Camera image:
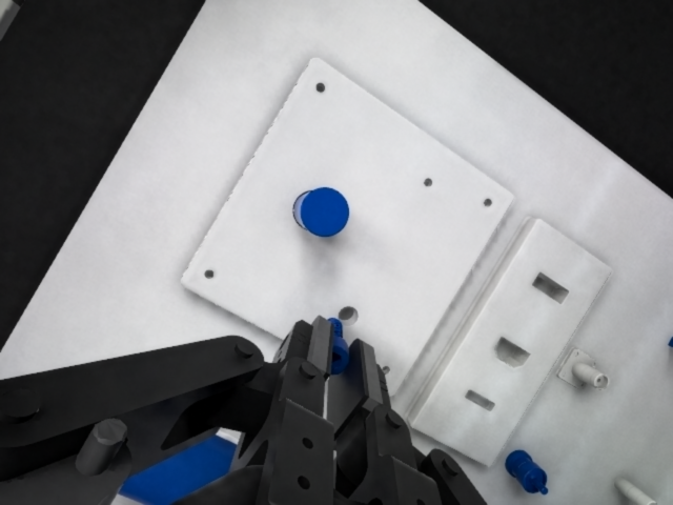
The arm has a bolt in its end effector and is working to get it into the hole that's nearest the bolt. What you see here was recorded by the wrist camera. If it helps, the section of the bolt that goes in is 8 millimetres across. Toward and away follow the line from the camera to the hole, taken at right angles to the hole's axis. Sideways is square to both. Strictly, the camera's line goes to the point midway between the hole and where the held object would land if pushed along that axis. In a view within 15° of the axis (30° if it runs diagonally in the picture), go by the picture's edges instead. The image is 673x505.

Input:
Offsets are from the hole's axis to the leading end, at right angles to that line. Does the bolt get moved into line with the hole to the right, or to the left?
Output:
right

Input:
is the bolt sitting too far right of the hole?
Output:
no

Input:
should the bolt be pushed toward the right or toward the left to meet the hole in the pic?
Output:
toward the right

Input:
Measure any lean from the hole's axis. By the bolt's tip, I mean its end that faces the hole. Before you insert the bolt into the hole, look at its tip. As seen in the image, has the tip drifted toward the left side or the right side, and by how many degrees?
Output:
The right side, 12 degrees

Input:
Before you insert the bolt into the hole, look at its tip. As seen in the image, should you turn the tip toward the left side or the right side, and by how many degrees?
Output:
The left side, 12 degrees

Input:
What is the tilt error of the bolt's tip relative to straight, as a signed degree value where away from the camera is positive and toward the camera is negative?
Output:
-4°

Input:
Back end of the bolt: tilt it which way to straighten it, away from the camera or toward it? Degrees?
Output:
Toward the camera, 4°
